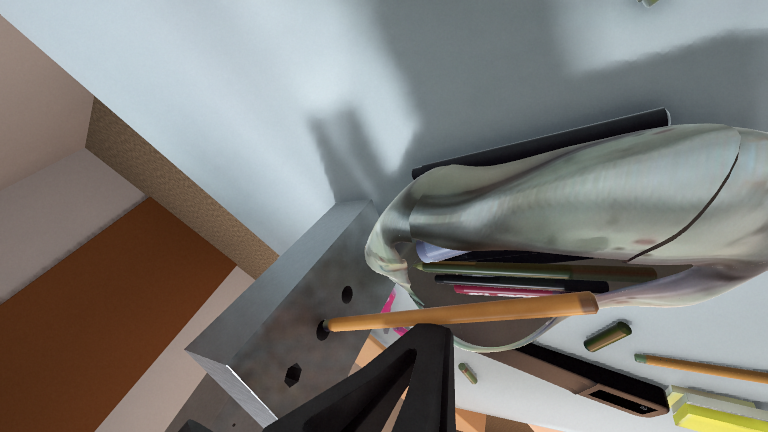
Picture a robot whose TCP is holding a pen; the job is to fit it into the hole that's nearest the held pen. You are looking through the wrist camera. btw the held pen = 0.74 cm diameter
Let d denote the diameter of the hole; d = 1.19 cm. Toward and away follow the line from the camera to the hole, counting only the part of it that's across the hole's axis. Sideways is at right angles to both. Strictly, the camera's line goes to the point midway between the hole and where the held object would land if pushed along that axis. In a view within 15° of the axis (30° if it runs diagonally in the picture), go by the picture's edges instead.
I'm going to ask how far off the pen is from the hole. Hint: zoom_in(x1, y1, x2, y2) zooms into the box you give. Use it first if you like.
zoom_in(290, 270, 390, 370)
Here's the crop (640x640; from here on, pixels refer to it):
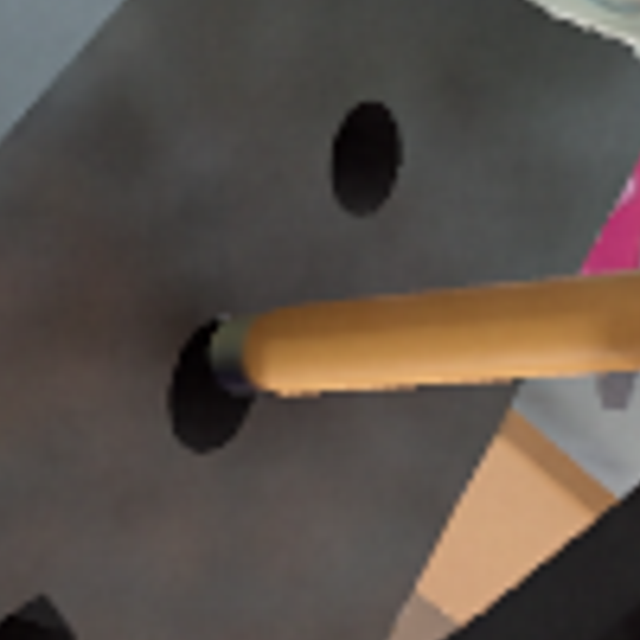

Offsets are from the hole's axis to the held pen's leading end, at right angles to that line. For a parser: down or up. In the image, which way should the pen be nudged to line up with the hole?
down

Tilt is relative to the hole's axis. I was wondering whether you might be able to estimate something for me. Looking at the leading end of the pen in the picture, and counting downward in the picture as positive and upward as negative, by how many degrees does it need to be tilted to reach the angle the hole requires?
-9.5°

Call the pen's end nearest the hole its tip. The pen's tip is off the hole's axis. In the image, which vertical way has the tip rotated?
Down

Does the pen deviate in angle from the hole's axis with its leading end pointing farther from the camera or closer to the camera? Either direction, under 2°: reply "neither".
Farther
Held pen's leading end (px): (228, 354)
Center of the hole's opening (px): (214, 384)
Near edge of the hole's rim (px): (170, 376)
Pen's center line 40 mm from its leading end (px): (558, 325)
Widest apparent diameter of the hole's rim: 140 px
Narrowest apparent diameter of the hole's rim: 85 px
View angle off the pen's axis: 41.0°
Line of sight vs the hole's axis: 48.6°
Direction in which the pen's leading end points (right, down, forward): [-0.78, 0.27, 0.56]

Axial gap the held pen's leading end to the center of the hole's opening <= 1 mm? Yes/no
Yes
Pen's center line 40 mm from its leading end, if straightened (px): (591, 422)
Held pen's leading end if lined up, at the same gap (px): (222, 385)
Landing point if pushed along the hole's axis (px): (220, 353)
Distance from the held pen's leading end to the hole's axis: 3 mm
